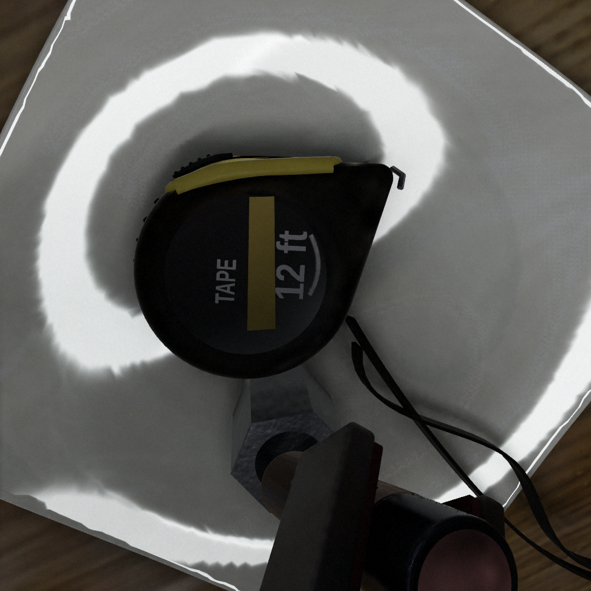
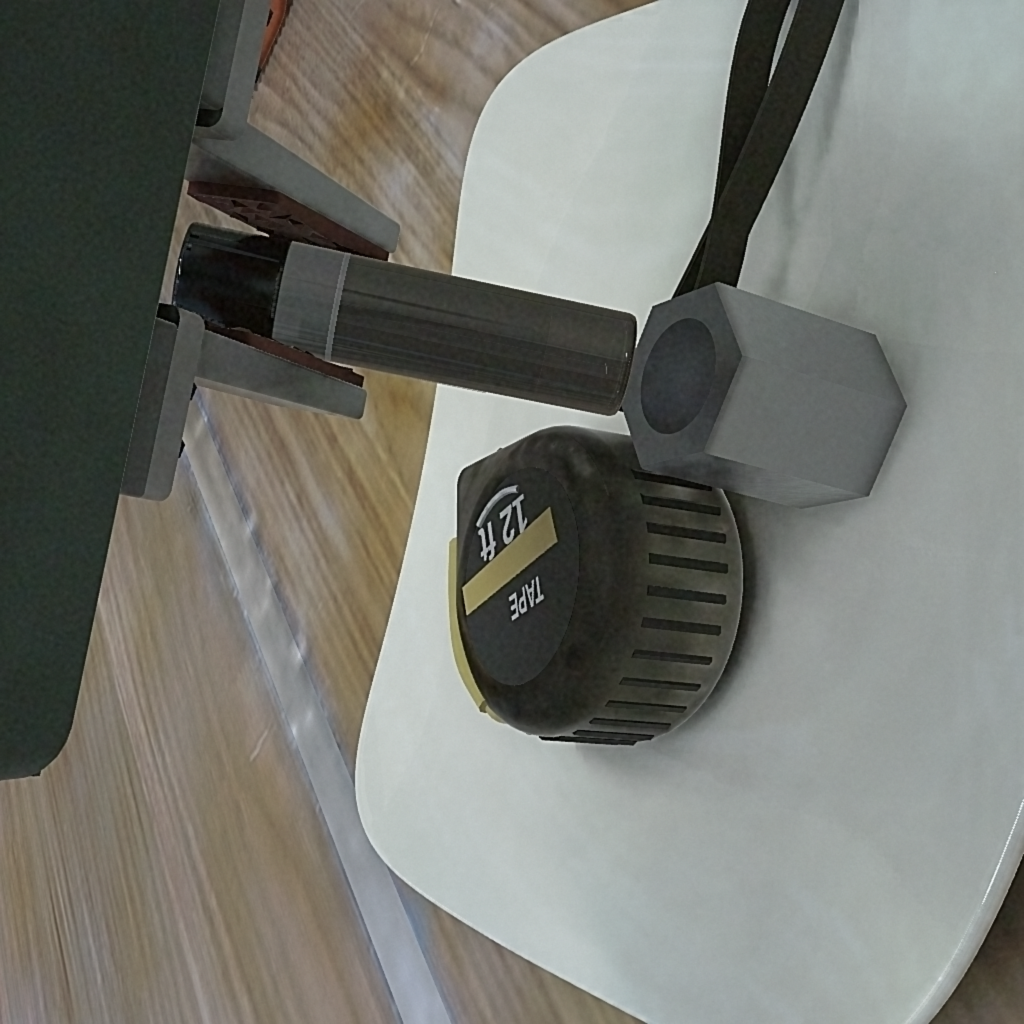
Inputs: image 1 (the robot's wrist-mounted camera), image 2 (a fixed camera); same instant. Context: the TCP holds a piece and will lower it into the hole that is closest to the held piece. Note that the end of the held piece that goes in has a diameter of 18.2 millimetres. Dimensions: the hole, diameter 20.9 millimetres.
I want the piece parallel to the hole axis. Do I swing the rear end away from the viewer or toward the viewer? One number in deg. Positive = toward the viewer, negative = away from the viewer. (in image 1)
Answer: -21
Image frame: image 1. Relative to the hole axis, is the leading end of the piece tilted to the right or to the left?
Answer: left
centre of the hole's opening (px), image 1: [290, 463]
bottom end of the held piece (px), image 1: [291, 484]
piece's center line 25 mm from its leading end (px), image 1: [326, 504]
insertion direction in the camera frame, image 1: [-0.09, -0.26, 0.96]
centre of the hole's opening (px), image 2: [677, 376]
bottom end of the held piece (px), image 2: [626, 366]
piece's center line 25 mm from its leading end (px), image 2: [484, 337]
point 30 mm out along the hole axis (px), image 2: [536, 335]
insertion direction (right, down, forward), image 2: [0.83, 0.19, 0.52]
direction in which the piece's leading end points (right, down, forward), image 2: [0.98, 0.19, 0.08]
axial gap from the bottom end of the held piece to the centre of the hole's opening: 11.0 mm
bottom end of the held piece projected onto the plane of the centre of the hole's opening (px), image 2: [676, 380]
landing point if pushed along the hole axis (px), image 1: [288, 462]
